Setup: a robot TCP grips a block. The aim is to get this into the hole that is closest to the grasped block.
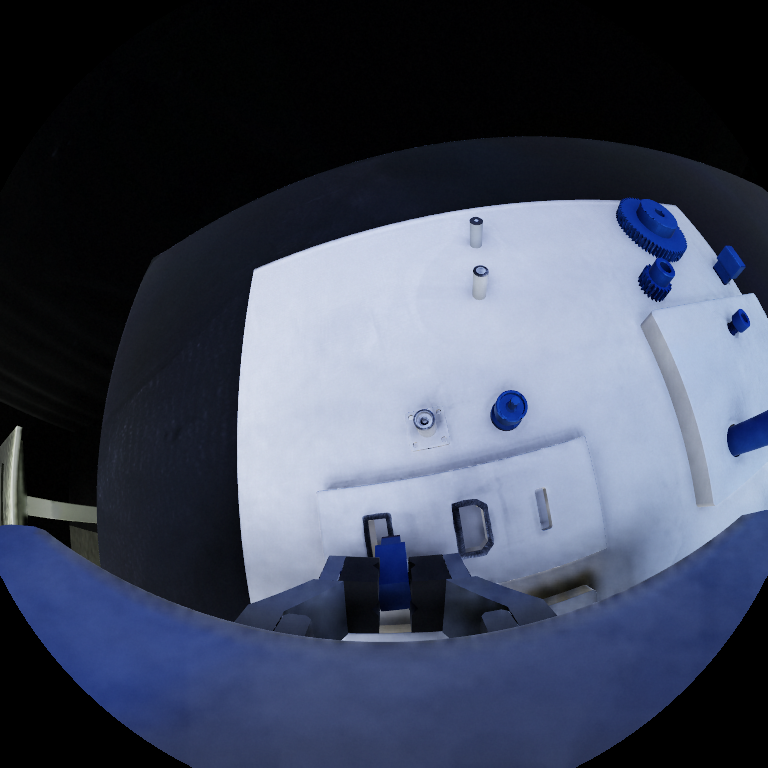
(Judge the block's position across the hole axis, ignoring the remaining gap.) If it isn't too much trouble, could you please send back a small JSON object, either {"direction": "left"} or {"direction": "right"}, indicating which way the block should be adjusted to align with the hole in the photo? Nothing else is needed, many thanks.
{"direction": "left"}
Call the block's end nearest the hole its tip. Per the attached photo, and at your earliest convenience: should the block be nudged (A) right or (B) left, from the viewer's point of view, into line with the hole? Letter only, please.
B
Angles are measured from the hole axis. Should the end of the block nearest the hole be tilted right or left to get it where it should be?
right
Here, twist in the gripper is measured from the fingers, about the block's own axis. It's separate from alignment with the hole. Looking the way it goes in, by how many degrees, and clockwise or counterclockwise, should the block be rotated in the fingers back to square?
It should be rotated 7° clockwise back to square.
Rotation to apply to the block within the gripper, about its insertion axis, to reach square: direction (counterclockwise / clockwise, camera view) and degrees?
clockwise, 7°
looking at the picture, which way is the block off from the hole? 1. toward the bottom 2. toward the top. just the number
1
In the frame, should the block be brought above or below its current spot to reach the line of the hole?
Above
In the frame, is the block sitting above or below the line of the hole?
Below
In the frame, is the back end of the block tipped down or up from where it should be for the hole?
down
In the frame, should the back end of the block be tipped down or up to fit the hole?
up
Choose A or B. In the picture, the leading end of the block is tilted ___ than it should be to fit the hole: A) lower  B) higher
B
